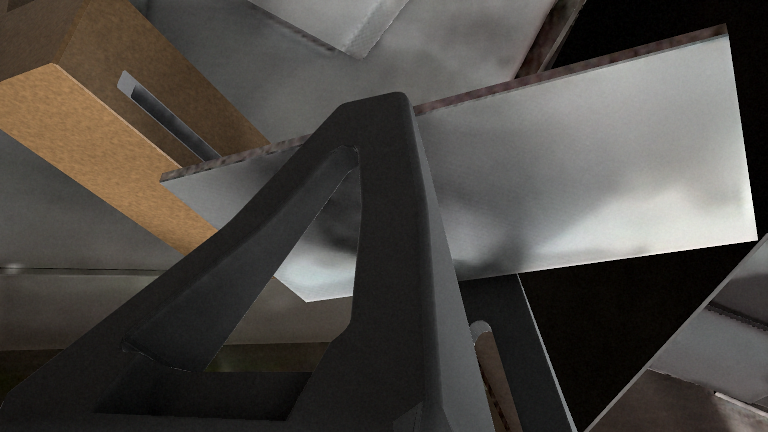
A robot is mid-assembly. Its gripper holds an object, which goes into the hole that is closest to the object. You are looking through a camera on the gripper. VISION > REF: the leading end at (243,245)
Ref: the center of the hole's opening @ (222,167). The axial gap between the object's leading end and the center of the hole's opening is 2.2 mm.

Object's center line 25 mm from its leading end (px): (326,229)
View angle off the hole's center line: 50°
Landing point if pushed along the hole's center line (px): (236,246)

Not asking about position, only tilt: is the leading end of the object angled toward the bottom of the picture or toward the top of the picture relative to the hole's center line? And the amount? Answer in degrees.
2° down

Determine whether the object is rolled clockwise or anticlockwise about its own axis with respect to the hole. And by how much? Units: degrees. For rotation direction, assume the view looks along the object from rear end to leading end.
1° clockwise

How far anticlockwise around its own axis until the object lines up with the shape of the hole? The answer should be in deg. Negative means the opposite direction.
1

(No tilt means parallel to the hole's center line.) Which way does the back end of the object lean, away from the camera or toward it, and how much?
Away from the camera, 2 degrees.

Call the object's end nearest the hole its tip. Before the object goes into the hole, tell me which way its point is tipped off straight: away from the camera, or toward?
Toward
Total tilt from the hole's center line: 3°
